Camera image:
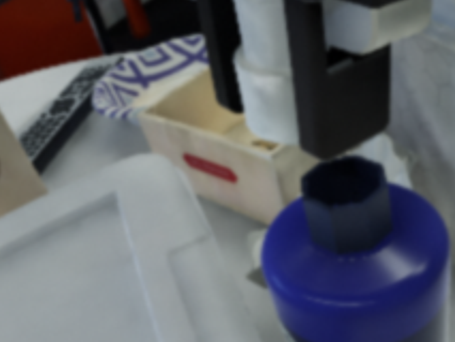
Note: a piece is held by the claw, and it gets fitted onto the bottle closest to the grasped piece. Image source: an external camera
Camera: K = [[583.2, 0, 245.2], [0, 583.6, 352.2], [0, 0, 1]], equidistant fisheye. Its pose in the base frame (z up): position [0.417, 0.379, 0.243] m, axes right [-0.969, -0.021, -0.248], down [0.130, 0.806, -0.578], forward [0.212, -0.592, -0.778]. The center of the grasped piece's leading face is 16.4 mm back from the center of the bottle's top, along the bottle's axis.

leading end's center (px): (304, 111)
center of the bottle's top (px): (343, 181)
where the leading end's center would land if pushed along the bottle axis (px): (316, 166)
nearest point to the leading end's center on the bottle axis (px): (332, 124)
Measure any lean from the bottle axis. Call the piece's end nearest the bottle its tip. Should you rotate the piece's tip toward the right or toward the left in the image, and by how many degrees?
Toward the right, 4°
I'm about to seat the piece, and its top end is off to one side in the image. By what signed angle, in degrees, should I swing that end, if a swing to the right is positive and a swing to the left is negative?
-4°
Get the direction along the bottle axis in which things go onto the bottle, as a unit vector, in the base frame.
[0.00, 0.00, -1.00]
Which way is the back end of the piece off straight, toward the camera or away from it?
Toward the camera, by 2°.
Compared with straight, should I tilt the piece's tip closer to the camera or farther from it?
Closer to the camera.
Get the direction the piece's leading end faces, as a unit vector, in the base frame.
[0.08, -0.04, -1.00]
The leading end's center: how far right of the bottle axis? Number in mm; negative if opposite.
-5.7
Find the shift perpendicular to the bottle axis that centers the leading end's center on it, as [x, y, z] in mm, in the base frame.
[-5.9, 7.9, 0.0]
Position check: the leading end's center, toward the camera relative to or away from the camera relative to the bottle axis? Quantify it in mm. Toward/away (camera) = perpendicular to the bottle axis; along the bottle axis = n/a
away, 8.1 mm
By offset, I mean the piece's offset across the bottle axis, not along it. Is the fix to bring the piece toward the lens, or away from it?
Toward the lens, 8.1 mm.
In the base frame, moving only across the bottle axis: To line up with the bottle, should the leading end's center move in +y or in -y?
+y
